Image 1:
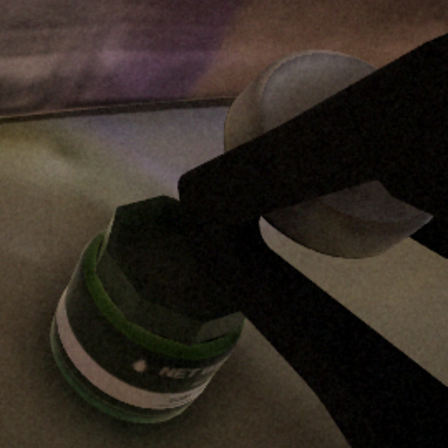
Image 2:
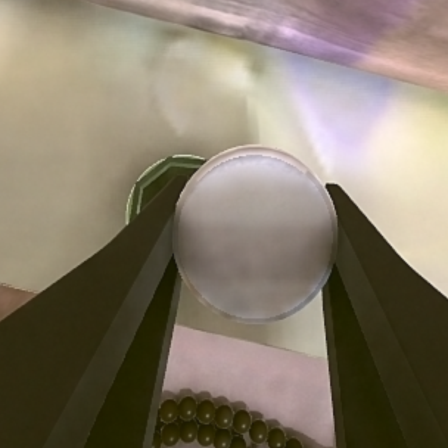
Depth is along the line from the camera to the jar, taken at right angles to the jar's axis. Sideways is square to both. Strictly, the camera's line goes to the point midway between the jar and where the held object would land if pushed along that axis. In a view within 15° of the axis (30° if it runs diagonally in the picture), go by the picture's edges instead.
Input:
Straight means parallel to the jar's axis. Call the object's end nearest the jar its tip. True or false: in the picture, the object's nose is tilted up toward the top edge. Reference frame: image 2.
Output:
True
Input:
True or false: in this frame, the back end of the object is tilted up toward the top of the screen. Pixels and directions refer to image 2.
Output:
False
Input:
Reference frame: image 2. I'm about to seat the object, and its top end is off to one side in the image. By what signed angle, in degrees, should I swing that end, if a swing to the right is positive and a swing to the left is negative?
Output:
7°
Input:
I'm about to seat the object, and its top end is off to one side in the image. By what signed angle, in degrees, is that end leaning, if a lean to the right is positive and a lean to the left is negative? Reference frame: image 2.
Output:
-7°
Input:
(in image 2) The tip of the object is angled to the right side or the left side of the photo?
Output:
It is angled to the right side.
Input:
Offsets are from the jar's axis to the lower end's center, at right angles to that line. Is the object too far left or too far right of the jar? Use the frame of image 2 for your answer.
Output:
right
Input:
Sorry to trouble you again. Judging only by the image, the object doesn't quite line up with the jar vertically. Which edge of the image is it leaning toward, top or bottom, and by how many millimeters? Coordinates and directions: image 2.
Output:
Bottom, 4.3 mm
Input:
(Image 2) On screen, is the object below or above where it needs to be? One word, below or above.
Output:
below
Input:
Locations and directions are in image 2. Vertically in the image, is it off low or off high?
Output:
Low
